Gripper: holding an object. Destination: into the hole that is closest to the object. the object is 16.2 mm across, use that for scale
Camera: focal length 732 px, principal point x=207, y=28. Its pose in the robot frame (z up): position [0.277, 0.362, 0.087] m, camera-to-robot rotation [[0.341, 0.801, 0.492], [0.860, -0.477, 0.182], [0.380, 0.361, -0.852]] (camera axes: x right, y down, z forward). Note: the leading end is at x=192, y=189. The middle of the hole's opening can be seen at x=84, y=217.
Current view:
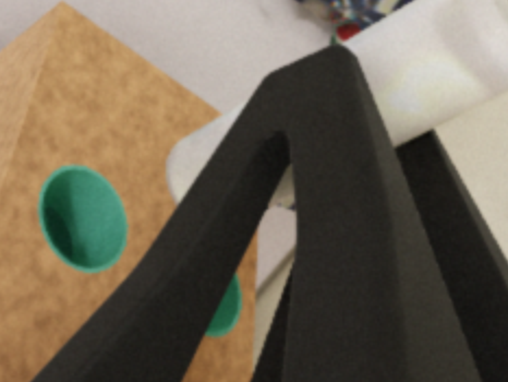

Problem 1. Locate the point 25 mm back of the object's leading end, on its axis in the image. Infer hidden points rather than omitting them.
x=308, y=126
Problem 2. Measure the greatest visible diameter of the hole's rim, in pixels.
102
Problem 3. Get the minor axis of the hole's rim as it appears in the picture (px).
77
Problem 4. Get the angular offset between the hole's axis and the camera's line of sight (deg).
42
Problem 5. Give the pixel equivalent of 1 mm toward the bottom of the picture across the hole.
5.4
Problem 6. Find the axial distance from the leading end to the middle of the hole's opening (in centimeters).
2.7
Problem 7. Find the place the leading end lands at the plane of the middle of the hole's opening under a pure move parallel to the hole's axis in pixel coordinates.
x=93, y=240
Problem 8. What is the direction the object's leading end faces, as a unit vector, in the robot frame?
[0.40, -0.75, -0.52]
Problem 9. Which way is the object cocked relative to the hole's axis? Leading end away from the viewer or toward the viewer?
toward
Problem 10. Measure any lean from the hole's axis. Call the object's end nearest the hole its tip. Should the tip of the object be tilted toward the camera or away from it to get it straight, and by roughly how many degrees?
Away from the camera, 2°
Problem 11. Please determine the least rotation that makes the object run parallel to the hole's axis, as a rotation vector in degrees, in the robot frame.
[2, 1, 1]
